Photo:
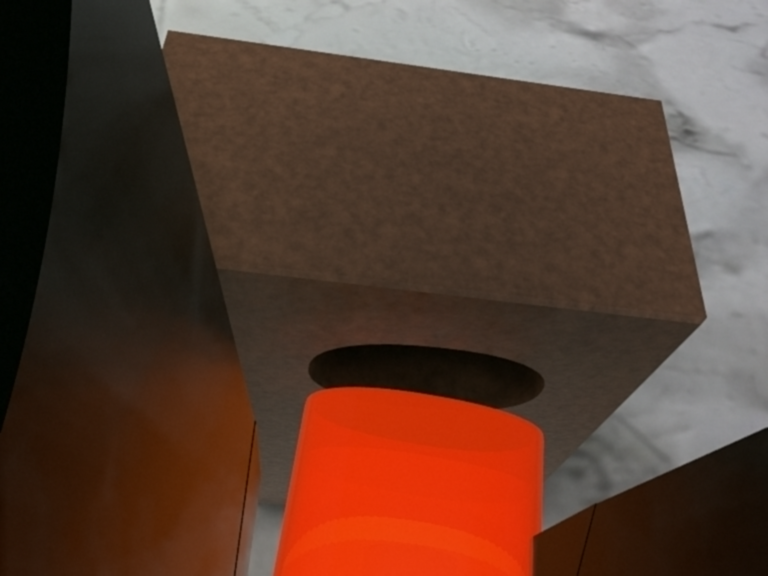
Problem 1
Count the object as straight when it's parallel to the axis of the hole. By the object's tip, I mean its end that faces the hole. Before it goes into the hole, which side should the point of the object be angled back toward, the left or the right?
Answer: It should be angled back toward the left.
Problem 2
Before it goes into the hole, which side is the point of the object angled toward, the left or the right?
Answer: It's angled toward the right.
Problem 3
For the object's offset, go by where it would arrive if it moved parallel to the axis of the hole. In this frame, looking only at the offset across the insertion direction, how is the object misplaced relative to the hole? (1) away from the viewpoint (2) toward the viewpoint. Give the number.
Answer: 2
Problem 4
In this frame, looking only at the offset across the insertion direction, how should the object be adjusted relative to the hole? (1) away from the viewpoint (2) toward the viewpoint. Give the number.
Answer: 1
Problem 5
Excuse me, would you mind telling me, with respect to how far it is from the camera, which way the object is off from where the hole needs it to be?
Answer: Too near the camera
